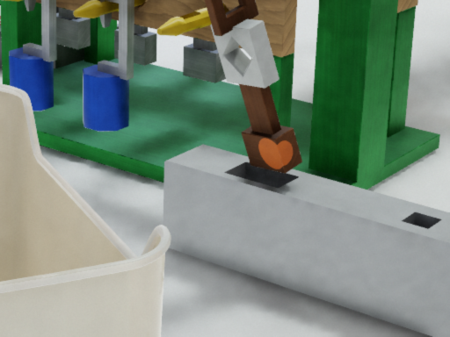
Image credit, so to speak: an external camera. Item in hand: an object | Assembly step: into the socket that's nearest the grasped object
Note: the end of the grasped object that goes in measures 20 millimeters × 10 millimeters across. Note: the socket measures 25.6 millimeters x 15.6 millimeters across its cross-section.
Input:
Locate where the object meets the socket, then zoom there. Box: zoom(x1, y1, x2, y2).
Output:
zoom(90, 10, 370, 290)
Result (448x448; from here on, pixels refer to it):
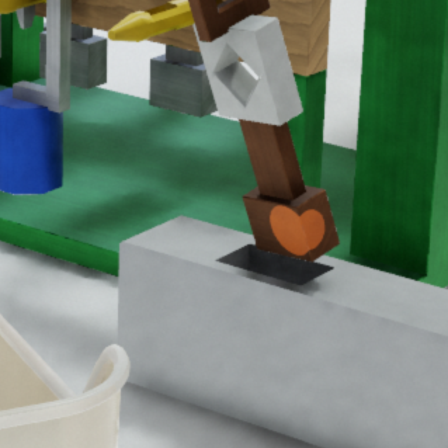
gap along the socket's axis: 6.8 mm
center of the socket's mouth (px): (274, 264)
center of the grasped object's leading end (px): (298, 246)
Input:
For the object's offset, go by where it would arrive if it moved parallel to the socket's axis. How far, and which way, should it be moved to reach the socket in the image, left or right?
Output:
5.6 mm left
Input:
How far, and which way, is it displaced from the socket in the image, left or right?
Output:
5.6 mm right
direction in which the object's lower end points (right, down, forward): [0.26, 0.87, 0.41]
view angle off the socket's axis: 69 degrees
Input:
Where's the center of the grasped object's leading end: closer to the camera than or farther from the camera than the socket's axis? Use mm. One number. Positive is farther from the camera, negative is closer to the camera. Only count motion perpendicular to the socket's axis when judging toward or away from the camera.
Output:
-5.0
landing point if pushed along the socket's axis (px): (297, 272)
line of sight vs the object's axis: 65 degrees
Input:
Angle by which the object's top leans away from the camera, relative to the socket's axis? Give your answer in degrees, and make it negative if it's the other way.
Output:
-5
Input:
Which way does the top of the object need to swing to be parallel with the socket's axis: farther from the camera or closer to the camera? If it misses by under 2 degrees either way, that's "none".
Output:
farther
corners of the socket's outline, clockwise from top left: (214, 260), (249, 243), (335, 267), (301, 285)
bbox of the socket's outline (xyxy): [214, 243, 335, 285]
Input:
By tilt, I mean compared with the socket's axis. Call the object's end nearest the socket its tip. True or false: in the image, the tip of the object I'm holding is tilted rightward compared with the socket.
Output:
True
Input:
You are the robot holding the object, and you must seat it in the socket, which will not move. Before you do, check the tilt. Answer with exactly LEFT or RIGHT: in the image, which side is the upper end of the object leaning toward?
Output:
LEFT
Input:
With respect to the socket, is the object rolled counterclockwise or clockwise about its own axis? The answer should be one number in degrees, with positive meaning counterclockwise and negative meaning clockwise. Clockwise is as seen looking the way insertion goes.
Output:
-13
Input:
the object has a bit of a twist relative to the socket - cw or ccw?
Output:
cw
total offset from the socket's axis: 7.5 mm
